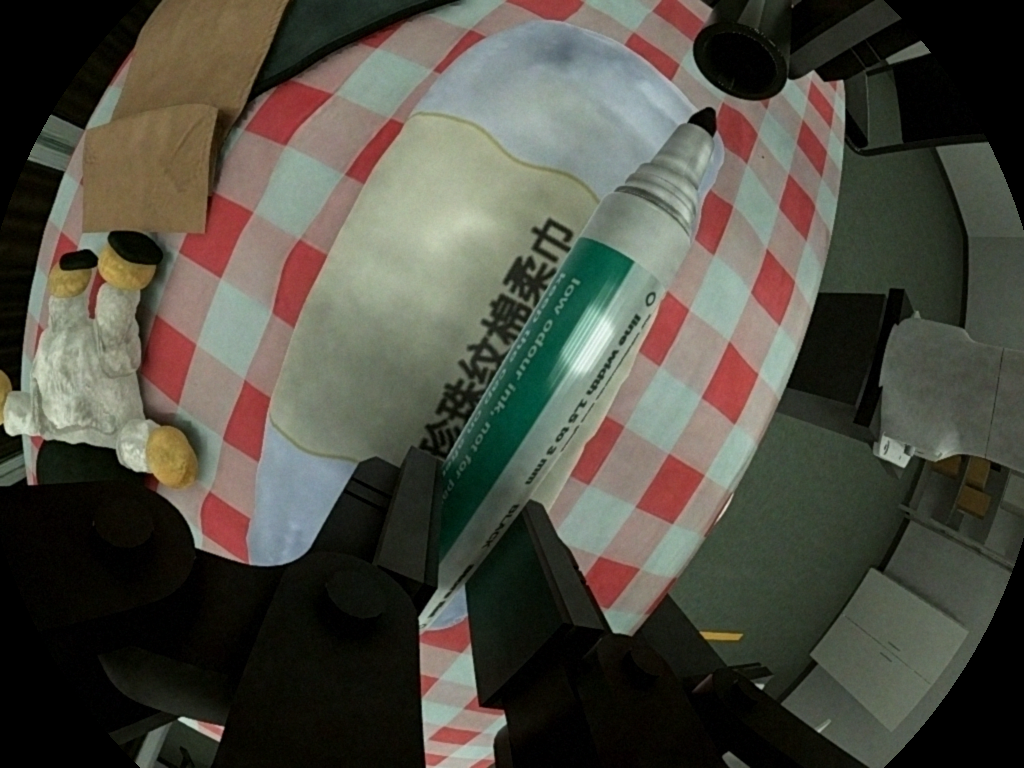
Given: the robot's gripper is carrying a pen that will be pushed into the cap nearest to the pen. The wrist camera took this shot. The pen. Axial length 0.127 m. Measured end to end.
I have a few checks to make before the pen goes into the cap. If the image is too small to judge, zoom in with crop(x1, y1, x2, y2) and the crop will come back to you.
crop(600, 30, 840, 270)
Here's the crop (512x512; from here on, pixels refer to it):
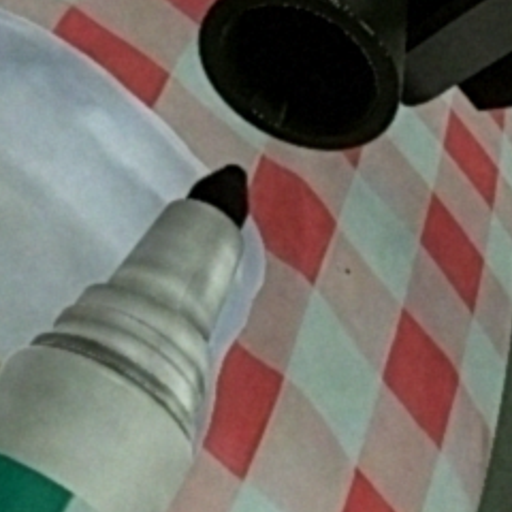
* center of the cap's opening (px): (297, 73)
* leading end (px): (237, 170)
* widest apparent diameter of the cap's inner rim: 169 px
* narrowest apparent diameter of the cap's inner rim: 115 px
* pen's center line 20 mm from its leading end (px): (141, 339)
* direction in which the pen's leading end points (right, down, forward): [0.50, -0.83, -0.23]
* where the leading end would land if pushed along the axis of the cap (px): (248, 141)
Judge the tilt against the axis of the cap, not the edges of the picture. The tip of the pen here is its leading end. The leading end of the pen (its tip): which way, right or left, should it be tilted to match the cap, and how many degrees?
Left, 5°
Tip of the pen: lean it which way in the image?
Left
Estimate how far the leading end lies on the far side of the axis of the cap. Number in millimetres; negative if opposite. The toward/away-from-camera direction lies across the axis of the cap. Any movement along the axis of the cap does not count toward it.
9.7
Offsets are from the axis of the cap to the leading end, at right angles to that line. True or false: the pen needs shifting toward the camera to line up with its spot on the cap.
True
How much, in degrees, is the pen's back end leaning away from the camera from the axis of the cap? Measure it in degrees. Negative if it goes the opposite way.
8
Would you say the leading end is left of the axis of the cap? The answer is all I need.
yes
